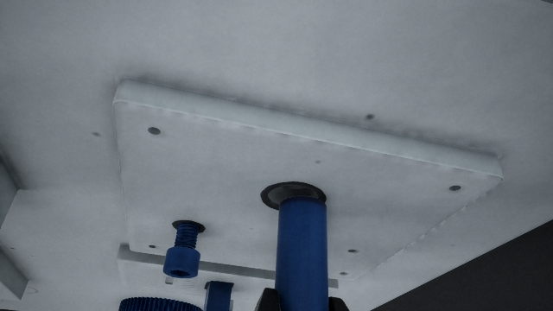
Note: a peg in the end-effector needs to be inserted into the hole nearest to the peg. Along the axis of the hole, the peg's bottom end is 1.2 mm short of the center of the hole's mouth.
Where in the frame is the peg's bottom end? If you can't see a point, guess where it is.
(302, 206)
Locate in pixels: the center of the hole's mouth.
(293, 198)
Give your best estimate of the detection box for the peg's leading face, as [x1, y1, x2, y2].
[279, 194, 326, 216]
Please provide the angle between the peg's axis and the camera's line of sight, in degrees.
63
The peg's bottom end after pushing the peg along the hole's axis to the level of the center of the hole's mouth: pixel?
(302, 202)
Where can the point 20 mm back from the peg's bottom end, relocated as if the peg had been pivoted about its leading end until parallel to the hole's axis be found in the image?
(301, 264)
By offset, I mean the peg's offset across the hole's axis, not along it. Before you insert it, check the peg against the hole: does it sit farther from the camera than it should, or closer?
Farther
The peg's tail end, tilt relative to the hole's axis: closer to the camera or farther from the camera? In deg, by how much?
0°
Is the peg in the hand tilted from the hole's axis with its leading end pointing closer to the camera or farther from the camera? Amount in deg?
0°
